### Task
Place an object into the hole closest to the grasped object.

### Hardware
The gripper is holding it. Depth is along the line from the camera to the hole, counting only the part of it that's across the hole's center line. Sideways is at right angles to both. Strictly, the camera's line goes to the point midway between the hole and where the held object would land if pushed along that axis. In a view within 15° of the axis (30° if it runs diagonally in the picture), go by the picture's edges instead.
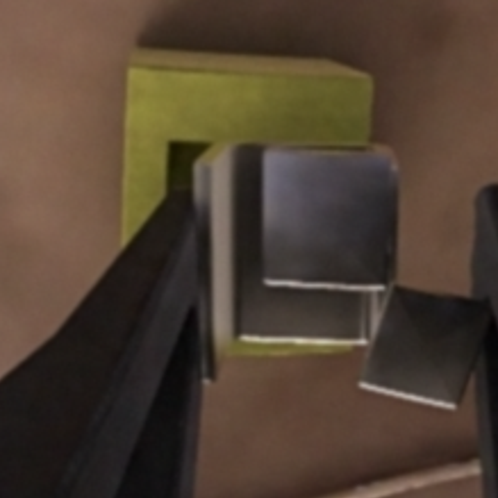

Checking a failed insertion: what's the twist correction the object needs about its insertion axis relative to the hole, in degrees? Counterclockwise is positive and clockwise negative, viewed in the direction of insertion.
-3°
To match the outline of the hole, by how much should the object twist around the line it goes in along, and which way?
Clockwise, 3°.
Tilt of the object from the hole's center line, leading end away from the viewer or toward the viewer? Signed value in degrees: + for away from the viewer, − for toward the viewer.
9
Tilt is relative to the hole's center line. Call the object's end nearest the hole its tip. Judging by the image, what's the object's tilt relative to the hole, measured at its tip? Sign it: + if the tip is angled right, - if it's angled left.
13°
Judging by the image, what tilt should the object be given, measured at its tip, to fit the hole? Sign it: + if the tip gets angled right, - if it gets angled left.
-13°
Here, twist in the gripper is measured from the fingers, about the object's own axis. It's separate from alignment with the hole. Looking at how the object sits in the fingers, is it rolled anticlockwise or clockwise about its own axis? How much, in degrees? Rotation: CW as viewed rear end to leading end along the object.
0 degrees
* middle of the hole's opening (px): (244, 236)
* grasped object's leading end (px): (302, 243)
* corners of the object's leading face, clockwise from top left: (222, 139), (384, 142), (380, 337), (224, 332)
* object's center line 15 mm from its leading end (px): (296, 276)
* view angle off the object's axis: 18 degrees
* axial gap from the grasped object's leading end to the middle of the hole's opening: 13.8 mm
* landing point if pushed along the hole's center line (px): (284, 216)
